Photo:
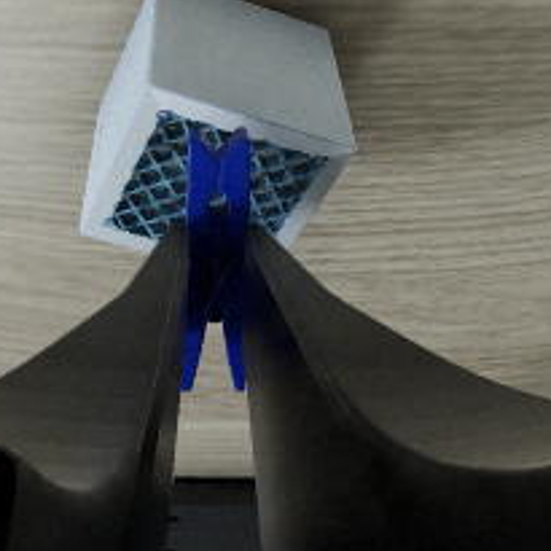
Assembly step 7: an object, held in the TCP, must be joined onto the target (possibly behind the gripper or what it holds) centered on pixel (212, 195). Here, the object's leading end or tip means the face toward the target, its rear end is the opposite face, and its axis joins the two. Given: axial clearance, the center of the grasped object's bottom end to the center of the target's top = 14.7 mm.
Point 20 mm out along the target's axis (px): (213, 280)

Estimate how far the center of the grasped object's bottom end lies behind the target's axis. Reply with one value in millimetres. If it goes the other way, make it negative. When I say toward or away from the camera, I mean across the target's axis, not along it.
-0.3
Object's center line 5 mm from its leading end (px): (214, 267)
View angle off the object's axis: 24.0°

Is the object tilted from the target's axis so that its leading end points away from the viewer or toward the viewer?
Away

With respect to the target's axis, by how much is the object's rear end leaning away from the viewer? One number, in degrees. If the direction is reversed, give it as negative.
-24.8
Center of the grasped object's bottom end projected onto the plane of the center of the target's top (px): (212, 194)
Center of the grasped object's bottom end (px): (213, 255)
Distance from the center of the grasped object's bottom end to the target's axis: 0.3 mm
